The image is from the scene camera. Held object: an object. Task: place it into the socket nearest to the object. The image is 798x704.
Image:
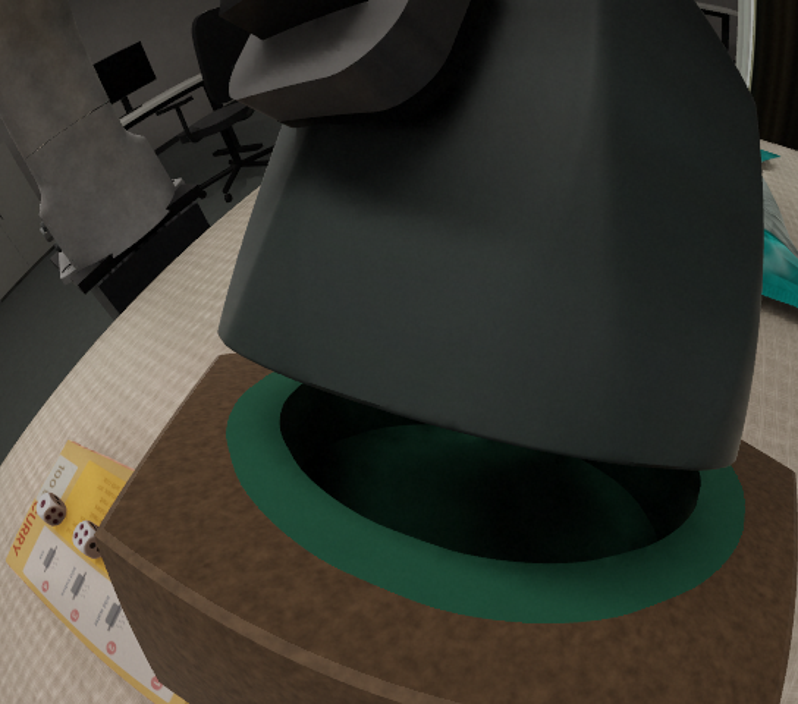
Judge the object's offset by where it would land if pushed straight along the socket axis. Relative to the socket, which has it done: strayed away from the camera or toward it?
toward
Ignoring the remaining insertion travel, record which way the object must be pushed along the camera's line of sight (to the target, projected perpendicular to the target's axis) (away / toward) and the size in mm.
Away, 15 mm
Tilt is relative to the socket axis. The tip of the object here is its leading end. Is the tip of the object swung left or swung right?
It's swung left.
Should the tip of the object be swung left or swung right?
It should be swung right.
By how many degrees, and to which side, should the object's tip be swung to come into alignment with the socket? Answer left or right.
4.0 degrees, right
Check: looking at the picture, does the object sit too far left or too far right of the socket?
Too far left
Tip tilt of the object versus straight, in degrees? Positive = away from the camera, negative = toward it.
-12.9°
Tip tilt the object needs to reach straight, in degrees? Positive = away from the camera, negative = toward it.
+12.9°
